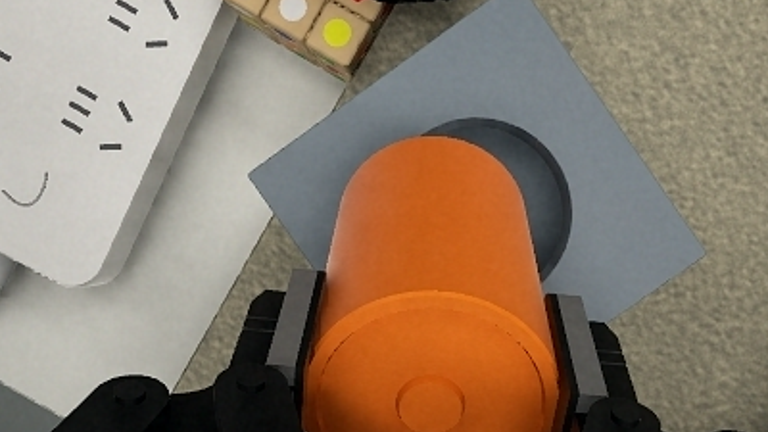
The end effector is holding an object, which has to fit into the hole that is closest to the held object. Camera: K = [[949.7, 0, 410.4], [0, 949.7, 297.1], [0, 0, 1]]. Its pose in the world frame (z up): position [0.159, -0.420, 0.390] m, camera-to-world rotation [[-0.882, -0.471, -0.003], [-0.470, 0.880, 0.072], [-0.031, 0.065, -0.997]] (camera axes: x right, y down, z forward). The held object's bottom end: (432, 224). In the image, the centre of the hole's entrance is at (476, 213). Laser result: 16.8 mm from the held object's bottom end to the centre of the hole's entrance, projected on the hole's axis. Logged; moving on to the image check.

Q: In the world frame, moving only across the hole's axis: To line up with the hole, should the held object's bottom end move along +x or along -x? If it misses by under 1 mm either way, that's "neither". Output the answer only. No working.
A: -x
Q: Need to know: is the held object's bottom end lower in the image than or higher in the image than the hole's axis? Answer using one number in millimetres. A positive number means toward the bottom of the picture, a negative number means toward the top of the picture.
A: +3.1
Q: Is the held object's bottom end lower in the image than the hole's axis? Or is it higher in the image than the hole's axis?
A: lower
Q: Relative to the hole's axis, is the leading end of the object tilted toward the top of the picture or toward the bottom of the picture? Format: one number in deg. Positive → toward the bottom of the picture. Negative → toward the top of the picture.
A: -25.3
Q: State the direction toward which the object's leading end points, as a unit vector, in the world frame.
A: [0.21, -0.38, -0.90]
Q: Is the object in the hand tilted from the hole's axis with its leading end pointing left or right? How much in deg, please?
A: 0.3° left
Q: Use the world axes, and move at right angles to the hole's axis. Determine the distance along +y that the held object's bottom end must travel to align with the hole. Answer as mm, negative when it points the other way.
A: -8.4
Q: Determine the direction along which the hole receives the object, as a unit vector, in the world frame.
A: [0.00, 0.00, -1.00]
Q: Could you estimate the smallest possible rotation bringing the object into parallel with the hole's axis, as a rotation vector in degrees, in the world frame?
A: [22, 12, 0]
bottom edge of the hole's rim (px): (475, 309)
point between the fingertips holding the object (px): (432, 331)
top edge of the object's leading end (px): (432, 134)
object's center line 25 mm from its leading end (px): (431, 268)
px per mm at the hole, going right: 3.6
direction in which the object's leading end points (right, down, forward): [0.02, -0.49, 0.87]
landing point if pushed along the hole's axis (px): (432, 225)
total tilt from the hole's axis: 25.4°
